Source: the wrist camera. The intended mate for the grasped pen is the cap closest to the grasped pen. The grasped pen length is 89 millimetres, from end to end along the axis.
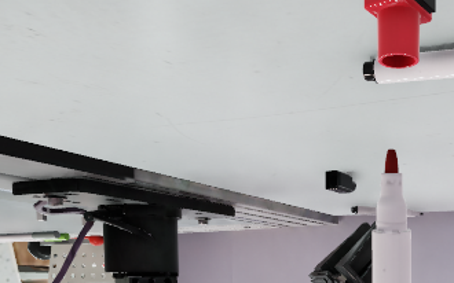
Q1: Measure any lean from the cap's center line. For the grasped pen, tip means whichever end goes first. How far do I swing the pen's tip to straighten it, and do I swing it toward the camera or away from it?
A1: 12°, away from the camera
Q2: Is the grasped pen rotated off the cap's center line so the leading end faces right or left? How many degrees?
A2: 0 deg
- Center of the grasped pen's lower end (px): [391, 148]
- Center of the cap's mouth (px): [398, 61]
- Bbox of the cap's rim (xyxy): [381, 54, 415, 67]
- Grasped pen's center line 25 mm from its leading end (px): [391, 259]
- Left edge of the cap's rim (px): [381, 61]
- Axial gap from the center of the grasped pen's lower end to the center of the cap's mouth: 19 mm
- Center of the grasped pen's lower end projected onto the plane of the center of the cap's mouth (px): [391, 61]
